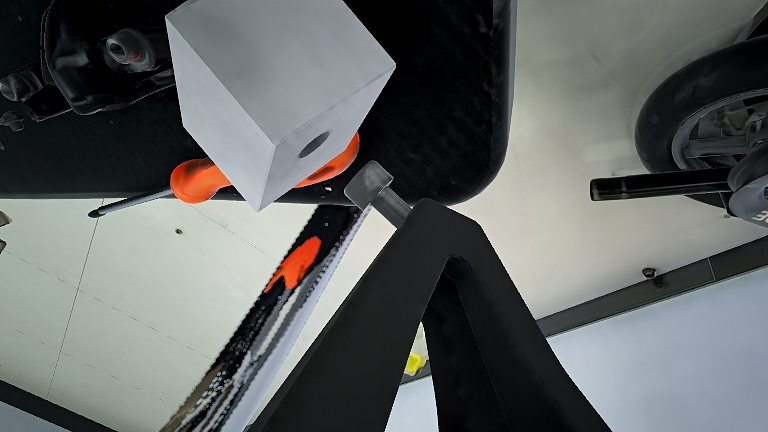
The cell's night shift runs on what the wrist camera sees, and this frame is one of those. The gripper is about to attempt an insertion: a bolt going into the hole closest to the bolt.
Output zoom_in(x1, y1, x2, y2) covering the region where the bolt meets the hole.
zoom_in(200, 10, 420, 230)
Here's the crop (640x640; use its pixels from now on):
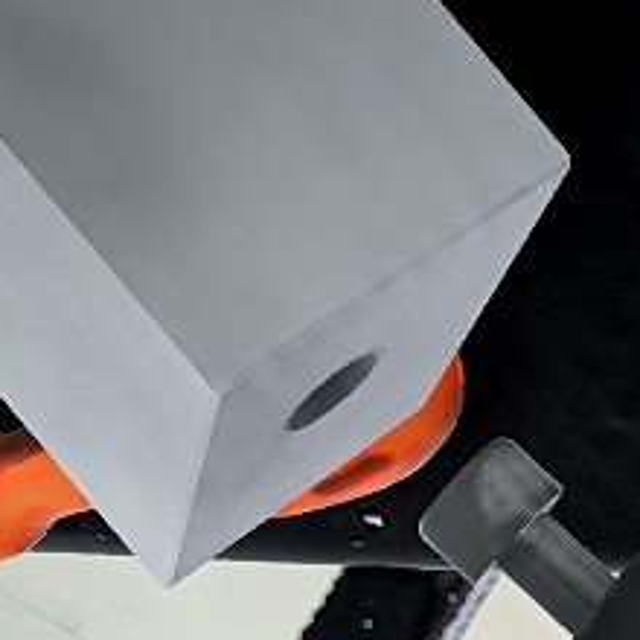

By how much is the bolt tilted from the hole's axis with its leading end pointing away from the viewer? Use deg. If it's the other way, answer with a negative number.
1

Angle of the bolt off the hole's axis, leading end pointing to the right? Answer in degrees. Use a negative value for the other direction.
-7

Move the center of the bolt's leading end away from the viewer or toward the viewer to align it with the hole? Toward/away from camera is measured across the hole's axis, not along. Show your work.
Leading end at (459, 482), hole at (332, 392)
Gap along the axis ≈ 14.5 mm
Pushed straight in, it lands at (331, 331)
Its miss has a component of 47.3 px toward the viewer
Scale that way ≈ 2.94 px/mm
Offset = 47.3 / 2.94 = 16.1 mm
Answer: away
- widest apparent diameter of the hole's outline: 119 px
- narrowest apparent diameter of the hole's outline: 26 px
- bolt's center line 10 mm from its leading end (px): (559, 574)
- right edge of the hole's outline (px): (378, 353)
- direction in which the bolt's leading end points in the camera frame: [-0.73, -0.68, 0.01]
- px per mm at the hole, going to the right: 11.7
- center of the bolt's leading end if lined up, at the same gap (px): (442, 522)
